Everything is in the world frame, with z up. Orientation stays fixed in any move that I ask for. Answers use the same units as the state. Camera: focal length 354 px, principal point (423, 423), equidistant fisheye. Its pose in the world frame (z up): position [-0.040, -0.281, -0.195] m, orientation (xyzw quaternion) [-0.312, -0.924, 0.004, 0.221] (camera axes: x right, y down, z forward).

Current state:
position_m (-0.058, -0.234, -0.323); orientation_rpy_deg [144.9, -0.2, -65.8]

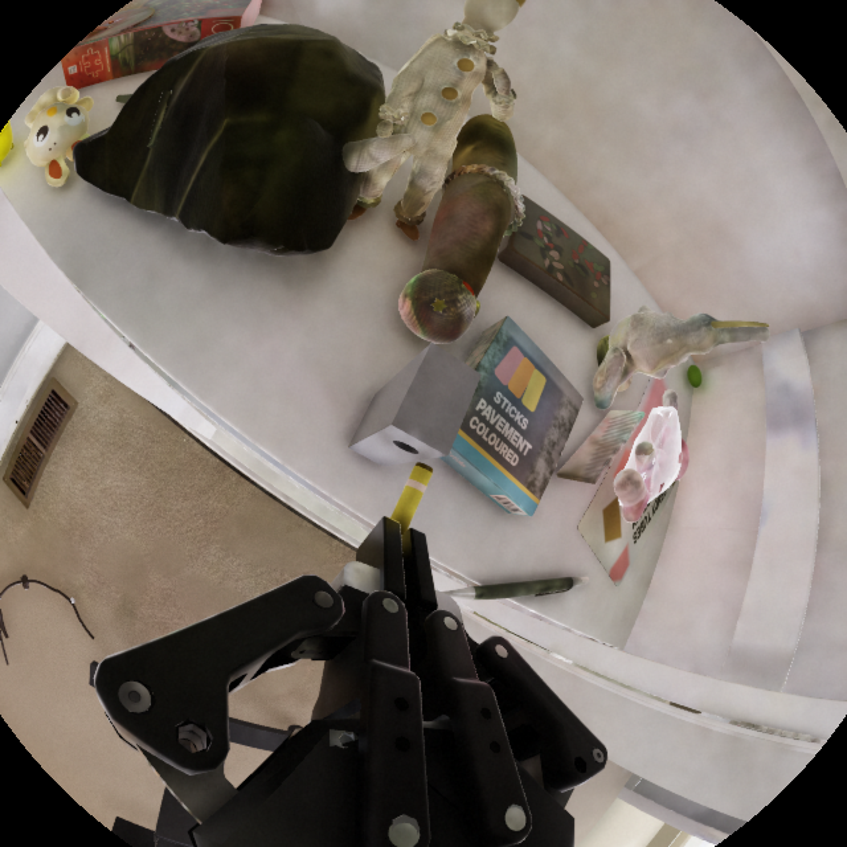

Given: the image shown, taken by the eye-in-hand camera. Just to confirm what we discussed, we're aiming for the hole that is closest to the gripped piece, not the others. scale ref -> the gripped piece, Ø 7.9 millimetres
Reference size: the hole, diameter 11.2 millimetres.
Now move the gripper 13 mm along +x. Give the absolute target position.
(-0.045, -0.234, -0.323)
